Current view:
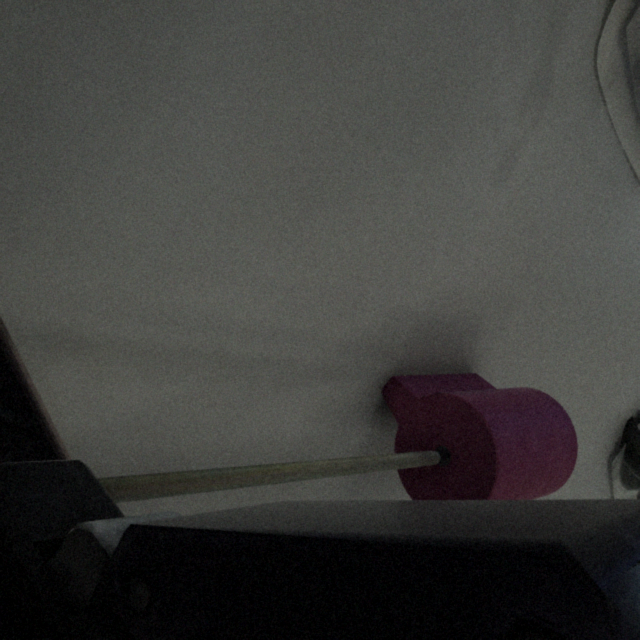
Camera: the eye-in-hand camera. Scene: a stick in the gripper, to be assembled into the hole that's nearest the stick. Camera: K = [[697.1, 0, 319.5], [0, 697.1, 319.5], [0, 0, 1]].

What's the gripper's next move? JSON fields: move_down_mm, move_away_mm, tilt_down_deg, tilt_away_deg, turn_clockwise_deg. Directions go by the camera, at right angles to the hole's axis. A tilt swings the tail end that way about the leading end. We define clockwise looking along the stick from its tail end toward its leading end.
{"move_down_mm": -0.1, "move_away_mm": -1.8, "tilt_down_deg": 2, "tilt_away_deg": 5, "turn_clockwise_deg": 0}
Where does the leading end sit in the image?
(436, 457)
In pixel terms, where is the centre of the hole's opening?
(442, 456)
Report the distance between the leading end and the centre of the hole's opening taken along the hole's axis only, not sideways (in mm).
1 mm
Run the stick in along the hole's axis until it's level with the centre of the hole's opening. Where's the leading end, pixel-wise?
(437, 457)
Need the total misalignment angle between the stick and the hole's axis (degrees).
5.3 degrees
